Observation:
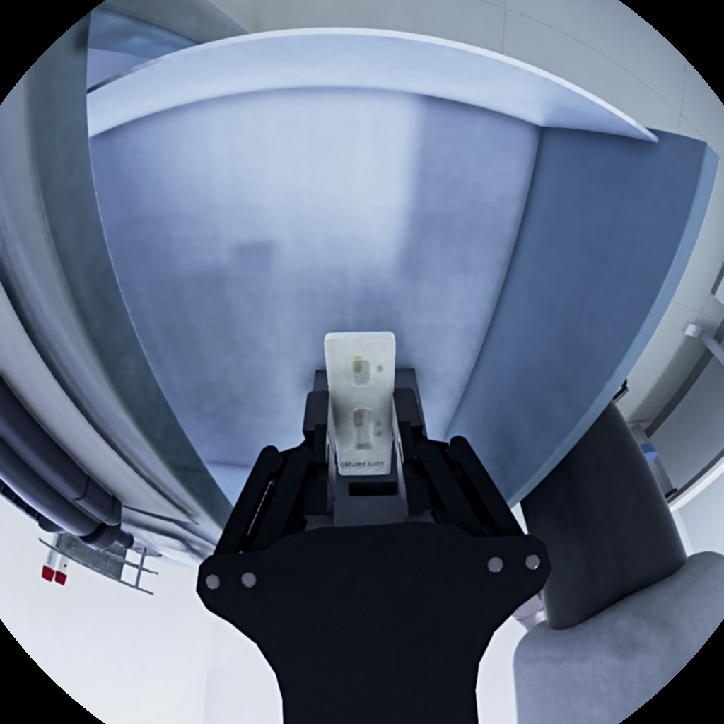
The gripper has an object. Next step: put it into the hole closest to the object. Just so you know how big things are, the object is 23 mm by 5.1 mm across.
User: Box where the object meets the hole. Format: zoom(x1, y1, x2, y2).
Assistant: zoom(260, 300, 500, 540)
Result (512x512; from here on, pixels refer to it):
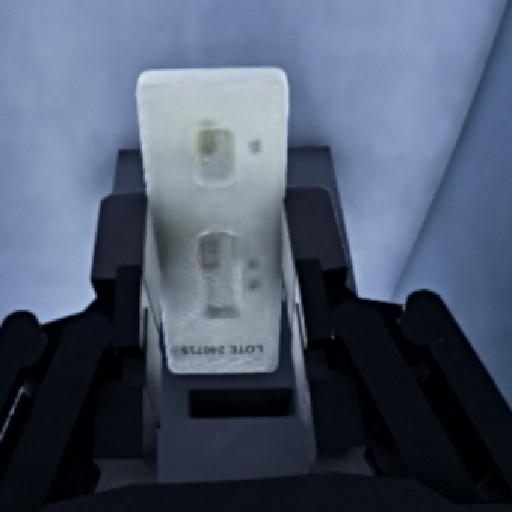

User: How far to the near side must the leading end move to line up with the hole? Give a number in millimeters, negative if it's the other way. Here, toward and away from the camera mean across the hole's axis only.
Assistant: -1.4

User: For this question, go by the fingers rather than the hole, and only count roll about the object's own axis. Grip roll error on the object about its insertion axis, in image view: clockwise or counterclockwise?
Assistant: clockwise

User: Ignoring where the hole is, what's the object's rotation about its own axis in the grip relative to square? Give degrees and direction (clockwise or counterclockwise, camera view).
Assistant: 2° clockwise

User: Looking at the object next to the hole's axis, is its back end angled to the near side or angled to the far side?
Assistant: Far side

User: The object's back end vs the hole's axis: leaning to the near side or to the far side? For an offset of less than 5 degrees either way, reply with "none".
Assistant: Far side

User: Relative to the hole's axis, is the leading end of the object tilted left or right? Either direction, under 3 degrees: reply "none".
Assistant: none
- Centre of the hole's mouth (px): (241, 403)
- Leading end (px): (223, 365)
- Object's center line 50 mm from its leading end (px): (215, 173)
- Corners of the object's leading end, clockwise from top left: (170, 356), (275, 354), (277, 372), (169, 374)
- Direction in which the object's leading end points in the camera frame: [0.03, 0.86, 0.51]

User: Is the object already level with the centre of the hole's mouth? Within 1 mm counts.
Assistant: No
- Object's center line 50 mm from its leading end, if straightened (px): (221, 210)
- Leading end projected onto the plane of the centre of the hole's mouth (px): (223, 407)
